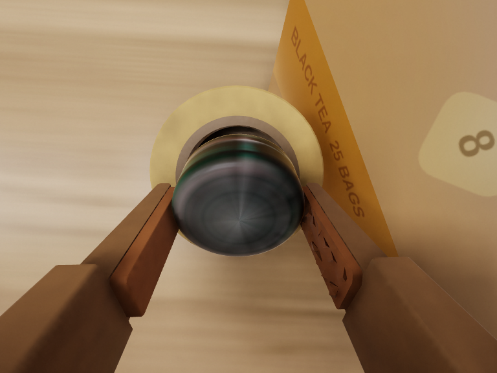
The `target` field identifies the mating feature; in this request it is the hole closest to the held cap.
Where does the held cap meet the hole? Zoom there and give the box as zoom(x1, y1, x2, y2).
zoom(120, 60, 340, 280)
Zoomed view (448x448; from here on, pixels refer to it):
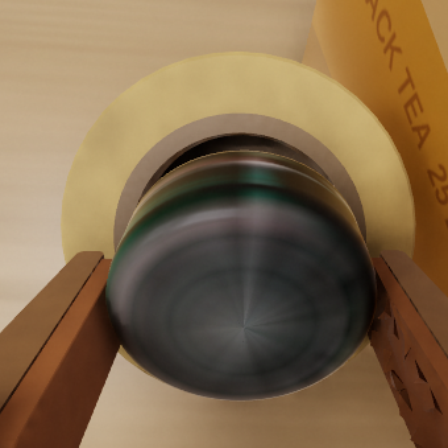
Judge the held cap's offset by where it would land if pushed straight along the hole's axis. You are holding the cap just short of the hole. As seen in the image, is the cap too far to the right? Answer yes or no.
Yes
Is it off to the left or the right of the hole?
right
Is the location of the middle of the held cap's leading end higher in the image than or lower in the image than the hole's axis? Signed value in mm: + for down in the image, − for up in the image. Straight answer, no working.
0.5
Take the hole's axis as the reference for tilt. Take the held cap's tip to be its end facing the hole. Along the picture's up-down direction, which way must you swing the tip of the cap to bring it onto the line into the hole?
Downward
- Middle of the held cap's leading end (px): [244, 261]
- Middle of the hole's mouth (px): [241, 247]
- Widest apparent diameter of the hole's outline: 218 px
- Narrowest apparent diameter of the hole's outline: 212 px
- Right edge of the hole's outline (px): [349, 246]
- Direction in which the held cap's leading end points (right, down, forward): [-0.04, -0.57, 0.82]
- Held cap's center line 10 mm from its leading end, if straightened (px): [244, 278]
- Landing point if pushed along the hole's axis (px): [244, 249]
